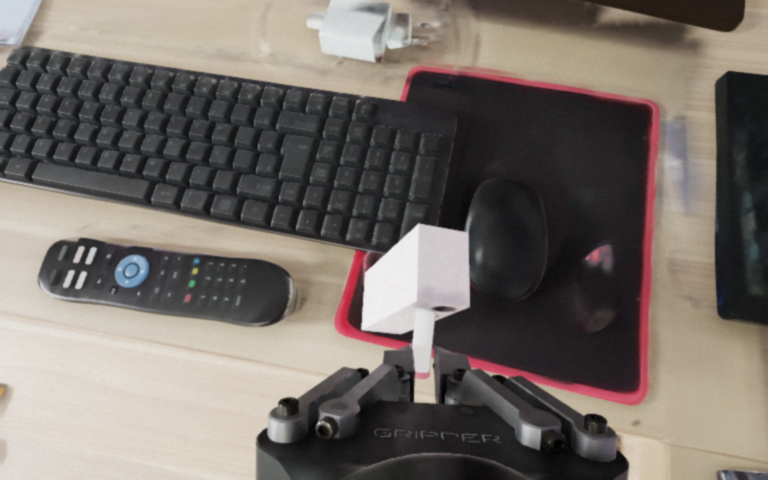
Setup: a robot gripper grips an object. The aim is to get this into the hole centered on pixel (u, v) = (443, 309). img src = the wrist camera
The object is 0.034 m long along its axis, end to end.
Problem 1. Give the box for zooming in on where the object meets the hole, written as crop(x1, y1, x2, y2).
crop(380, 280, 500, 400)
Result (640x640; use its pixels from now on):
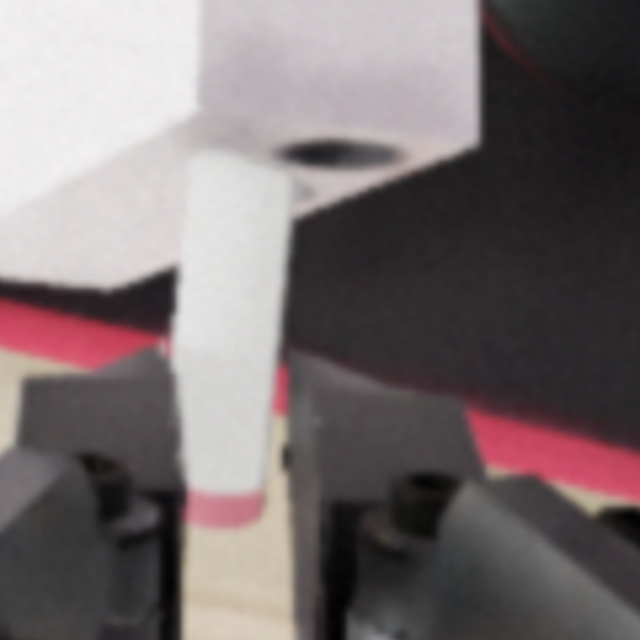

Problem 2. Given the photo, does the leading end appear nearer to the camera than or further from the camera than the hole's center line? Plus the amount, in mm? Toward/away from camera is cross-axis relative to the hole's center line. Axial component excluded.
Can't tell exactly from this view: somewhere between 14.0 mm nearer and 4.0 mm nearer. A closer look or another angle would help.

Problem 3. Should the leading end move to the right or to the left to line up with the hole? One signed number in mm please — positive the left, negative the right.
-9.1

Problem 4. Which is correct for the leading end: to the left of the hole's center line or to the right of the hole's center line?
left

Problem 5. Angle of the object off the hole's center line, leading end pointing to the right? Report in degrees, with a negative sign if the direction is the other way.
5

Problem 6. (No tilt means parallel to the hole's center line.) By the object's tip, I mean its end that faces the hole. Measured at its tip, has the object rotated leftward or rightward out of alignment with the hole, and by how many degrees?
Rightward, 5°

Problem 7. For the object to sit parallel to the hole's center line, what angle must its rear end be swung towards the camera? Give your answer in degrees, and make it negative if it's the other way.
15

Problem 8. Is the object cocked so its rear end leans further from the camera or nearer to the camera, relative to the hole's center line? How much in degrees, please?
15° further
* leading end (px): (244, 155)
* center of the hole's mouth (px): (340, 154)
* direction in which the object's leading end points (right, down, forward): [0.11, -0.99, 0.10]
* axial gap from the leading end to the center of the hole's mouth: 1.9 mm
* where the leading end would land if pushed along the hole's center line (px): (244, 136)
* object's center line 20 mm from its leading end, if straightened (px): (241, 371)
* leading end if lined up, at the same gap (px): (340, 174)
